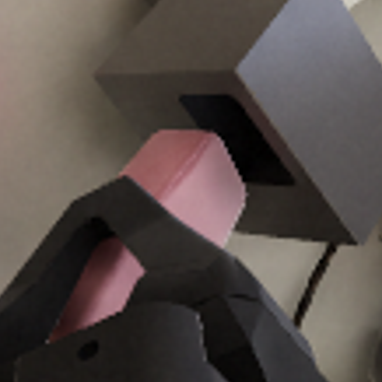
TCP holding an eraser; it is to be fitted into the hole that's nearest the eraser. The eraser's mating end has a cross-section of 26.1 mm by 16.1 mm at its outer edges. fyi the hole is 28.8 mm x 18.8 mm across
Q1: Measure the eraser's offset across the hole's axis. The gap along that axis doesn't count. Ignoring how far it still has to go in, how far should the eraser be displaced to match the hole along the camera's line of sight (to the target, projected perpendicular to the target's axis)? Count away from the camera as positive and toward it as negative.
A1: -8 mm

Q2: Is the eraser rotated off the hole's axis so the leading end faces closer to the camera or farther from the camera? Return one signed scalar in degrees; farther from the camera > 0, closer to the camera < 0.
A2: 7

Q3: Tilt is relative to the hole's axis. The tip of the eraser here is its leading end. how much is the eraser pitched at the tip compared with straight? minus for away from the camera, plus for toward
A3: -7°

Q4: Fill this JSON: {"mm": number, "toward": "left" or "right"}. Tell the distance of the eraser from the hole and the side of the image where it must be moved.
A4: {"mm": 3, "toward": "right"}

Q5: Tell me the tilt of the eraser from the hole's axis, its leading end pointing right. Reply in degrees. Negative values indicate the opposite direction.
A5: -4

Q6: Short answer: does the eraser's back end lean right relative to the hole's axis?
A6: yes

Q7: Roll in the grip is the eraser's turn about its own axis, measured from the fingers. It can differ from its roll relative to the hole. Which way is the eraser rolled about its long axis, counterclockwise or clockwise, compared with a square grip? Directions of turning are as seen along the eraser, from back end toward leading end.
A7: clockwise

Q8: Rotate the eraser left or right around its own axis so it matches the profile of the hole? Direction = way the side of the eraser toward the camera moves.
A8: left

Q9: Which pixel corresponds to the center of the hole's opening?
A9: (237, 141)

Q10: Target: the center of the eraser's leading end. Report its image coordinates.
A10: (206, 157)

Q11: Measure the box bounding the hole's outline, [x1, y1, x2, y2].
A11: [174, 93, 300, 187]

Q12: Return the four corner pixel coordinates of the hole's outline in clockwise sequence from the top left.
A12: (174, 94), (233, 93), (300, 187), (240, 183)

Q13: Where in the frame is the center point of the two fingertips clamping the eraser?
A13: (140, 238)

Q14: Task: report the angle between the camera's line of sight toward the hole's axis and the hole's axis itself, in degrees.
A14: 62

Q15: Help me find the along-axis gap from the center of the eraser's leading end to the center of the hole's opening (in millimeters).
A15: 4
